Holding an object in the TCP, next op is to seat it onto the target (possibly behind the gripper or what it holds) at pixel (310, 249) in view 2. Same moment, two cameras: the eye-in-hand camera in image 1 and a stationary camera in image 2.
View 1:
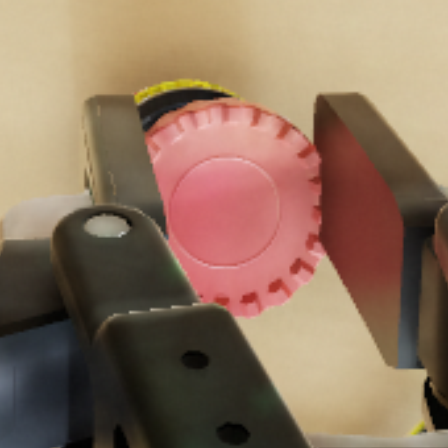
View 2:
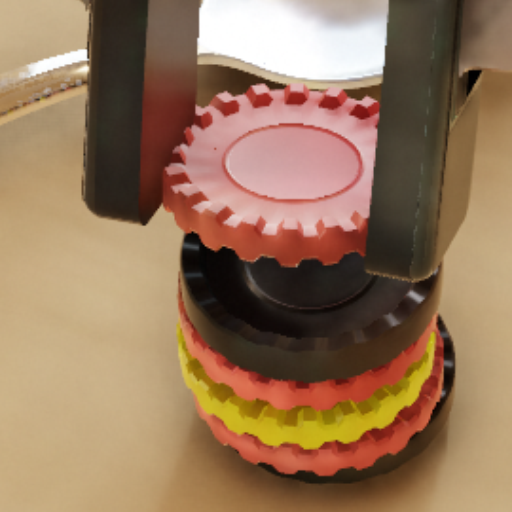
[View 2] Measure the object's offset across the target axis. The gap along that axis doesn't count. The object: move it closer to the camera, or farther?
Closer
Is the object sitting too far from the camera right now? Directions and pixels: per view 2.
Yes
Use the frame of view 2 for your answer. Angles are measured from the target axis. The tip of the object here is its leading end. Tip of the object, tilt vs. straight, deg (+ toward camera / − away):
14°
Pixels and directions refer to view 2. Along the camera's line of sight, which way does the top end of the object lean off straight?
Away from the camera
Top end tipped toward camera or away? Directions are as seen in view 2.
away
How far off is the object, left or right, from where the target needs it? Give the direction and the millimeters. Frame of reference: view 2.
1.9 mm left
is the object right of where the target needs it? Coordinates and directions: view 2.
no
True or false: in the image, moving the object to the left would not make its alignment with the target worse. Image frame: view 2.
False
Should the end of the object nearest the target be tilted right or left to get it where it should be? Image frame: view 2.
right
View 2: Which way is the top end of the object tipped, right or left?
It's tipped right.
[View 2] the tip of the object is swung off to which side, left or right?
left
